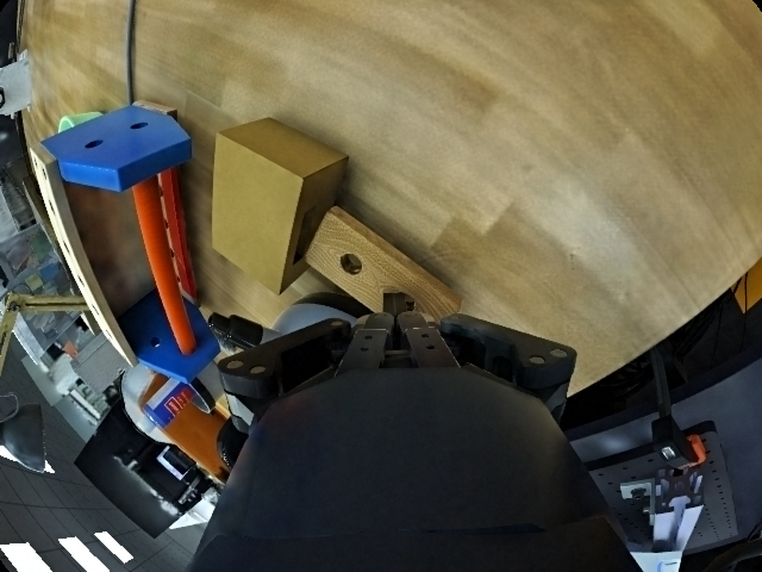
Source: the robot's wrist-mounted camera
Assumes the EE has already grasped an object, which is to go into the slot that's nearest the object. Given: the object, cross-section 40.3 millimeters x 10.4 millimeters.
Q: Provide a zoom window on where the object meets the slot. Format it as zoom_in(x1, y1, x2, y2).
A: zoom_in(230, 120, 490, 380)
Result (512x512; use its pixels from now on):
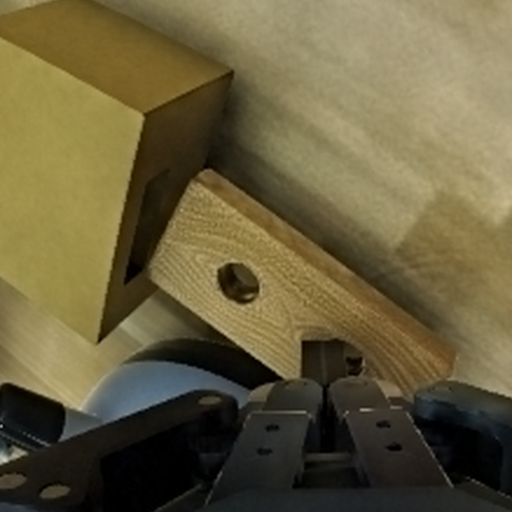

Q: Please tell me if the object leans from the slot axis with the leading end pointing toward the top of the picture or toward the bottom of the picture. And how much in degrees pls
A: 4° up

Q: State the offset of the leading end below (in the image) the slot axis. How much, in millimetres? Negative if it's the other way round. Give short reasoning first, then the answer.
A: Leading end at (173, 222), slot at (145, 229)
Gap along the axis ≈ 5.9 mm
Pushed straight in, it lands at (157, 212)
Its miss has a component of 20.9 px toward the top of the picture
Scale that way ≈ 3.39 px/mm
Offset = 20.9 / 3.39 = 6.2 mm
=> -6.2

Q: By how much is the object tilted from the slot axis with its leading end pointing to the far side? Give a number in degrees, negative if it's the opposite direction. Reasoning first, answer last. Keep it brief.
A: If it were straight, the object would be seen about 71° from end-on
It's seen about 78° from end-on
Its tail end leans 78 - 71 = 7° to the far side, so its leading end points to the near side
=> -7

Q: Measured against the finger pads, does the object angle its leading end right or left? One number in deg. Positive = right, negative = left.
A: -52
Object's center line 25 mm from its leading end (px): (241, 272)
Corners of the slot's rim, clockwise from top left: (147, 181), (170, 166), (143, 269), (122, 287)
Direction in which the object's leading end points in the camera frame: [-0.81, -0.59, -0.05]
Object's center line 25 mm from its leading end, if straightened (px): (243, 266)
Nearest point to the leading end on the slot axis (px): (160, 239)
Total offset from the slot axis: 6.3 mm
